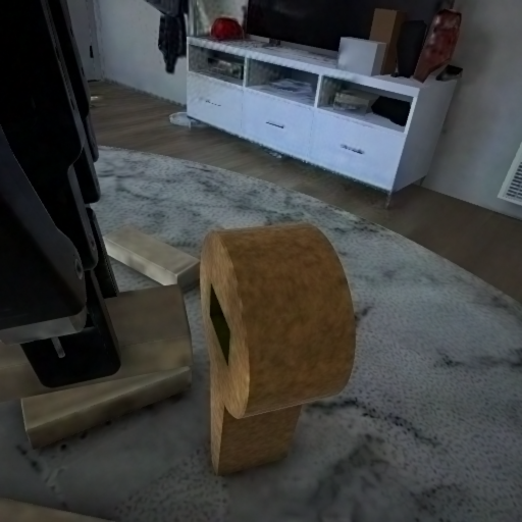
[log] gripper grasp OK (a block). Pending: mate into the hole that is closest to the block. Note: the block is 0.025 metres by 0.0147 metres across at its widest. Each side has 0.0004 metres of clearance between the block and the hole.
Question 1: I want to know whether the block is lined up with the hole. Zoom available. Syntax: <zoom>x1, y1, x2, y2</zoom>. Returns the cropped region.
<zoom>0, 90, 310, 400</zoom>
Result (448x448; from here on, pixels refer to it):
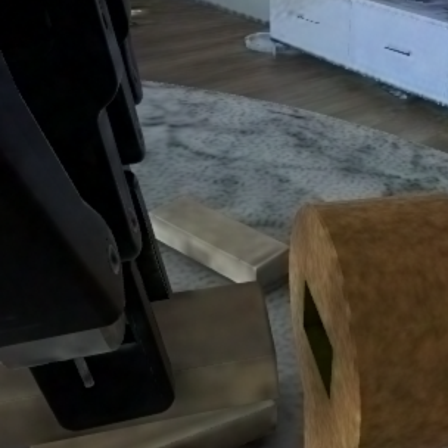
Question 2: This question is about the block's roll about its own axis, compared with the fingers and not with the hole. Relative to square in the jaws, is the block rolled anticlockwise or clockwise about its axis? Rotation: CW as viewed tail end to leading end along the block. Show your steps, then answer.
Across its leading end, its midline runs from [263, 300] to [278, 377]
Square in the fingers, that would run from [263, 302] to [278, 375]
So it's rolled about 2° clockwise
Final answer: clockwise
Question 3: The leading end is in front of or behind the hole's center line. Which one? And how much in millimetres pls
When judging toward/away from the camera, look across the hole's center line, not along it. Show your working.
Leading end at [270, 336], hole at [316, 336]
Gap along the axis ≈ 10.3 mm
Pushed straight in, it lands at [313, 329]
Its miss has a component of 1.8 px away from the viewer
Scale that way ≈ 0.87 px/mm
Offset = 1.8 / 0.87 = 2.1 mm
Final answer: behind, 2.1 mm
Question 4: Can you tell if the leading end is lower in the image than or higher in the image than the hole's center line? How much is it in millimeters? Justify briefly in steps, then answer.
Leading end at [270, 336], hole at [316, 336]
Gap along the axis ≈ 10.3 mm
Pushed straight in, it lands at [313, 329]
Its miss has a component of 7.5 px toward the top of the picture
Scale that way ≈ 4.29 px/mm
Offset = 7.5 / 4.29 = 1.7 mm
Final answer: higher, 1.7 mm
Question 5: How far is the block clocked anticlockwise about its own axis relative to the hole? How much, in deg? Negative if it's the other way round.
-3
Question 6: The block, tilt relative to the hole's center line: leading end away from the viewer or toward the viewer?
toward
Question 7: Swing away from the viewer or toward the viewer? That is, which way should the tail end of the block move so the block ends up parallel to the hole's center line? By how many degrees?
toward, 5°
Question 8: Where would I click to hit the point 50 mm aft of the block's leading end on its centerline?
[33, 376]
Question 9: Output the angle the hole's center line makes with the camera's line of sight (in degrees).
78°
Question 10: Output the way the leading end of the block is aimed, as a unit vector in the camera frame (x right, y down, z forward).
[0.96, -0.14, 0.24]
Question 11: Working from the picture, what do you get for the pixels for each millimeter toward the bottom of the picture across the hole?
4.3
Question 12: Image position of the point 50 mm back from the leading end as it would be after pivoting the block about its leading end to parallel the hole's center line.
[27, 374]
